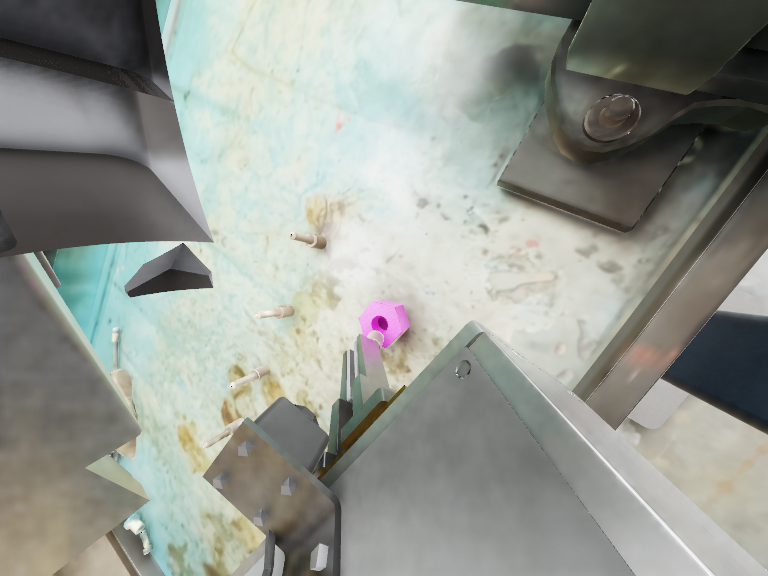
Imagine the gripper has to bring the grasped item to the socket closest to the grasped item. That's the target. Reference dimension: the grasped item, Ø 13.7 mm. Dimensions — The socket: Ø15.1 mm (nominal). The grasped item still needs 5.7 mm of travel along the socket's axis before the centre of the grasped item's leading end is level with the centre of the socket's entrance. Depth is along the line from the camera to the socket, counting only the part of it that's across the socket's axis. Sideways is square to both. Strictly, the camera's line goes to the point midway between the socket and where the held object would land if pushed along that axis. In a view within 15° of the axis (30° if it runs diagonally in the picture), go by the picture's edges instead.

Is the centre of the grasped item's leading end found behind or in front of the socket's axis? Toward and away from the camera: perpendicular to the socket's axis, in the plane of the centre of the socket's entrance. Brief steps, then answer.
Leading end at (375, 338), socket at (379, 324)
Gap along the axis ≈ 5.7 mm
Pushed straight in, it lands at (378, 336)
Its miss has a component of 6.4 px away from the viewer
Scale that way ≈ 1.09 px/mm
Offset = 6.4 / 1.09 = 5.9 mm
Final answer: behind

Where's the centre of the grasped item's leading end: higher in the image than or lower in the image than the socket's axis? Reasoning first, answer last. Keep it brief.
Leading end at (375, 338), socket at (379, 324)
Gap along the axis ≈ 5.7 mm
Pushed straight in, it lands at (378, 336)
Its miss has a component of 10.2 px toward the bottom of the picture
Scale that way ≈ 1.21 px/mm
Offset = 10.2 / 1.21 = 8.4 mm
Final answer: lower

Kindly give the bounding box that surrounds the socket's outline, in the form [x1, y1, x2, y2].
[371, 315, 388, 333]

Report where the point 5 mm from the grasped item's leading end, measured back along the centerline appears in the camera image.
(374, 340)

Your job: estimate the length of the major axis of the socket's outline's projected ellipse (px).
18

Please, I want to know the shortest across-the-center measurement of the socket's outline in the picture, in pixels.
16

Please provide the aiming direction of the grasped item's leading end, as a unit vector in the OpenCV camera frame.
[0.14, -0.19, 0.97]

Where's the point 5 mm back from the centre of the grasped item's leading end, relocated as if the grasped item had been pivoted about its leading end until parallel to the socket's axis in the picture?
(373, 339)
